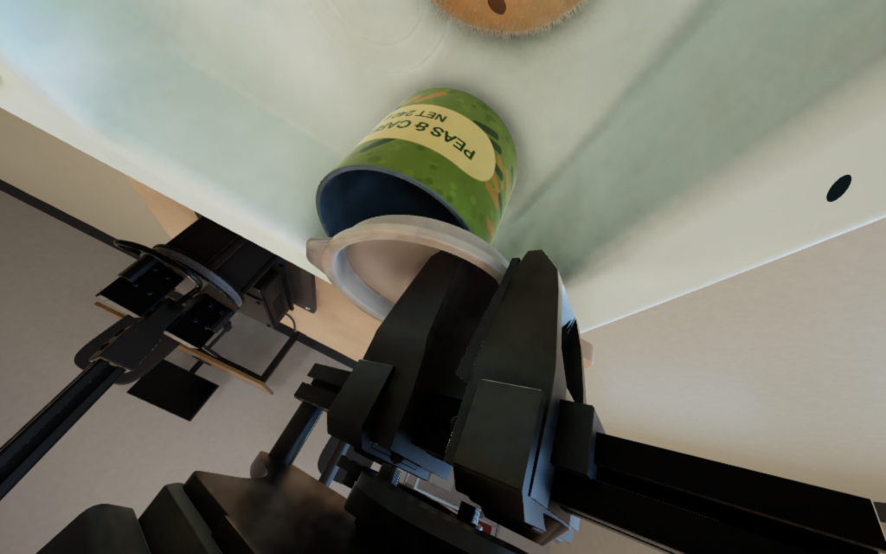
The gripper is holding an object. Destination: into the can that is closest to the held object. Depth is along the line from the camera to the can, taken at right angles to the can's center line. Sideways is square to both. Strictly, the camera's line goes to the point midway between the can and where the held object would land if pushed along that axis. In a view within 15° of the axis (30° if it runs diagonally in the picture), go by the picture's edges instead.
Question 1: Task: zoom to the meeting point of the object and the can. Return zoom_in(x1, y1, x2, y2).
zoom_in(260, 0, 780, 520)
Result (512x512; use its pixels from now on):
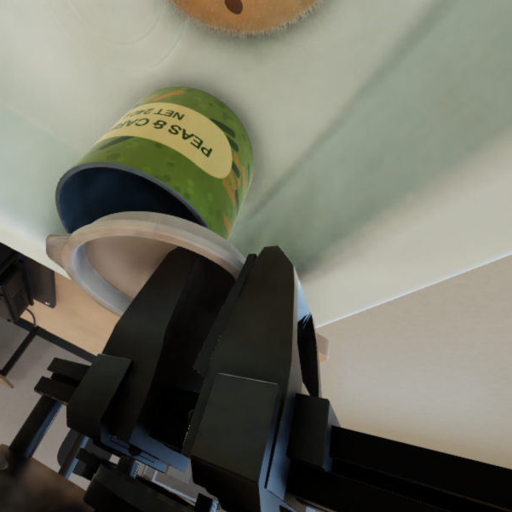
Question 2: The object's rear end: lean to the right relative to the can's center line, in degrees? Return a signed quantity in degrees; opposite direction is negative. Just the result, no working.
8
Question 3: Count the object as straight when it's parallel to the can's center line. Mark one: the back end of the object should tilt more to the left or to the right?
left
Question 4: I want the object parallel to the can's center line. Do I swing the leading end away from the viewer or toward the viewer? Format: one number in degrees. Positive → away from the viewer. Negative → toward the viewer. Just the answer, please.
1
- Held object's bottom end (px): [167, 272]
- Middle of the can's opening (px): [134, 242]
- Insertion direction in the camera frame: [0.35, -0.75, 0.56]
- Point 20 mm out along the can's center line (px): [106, 285]
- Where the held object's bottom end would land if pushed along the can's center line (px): [174, 257]
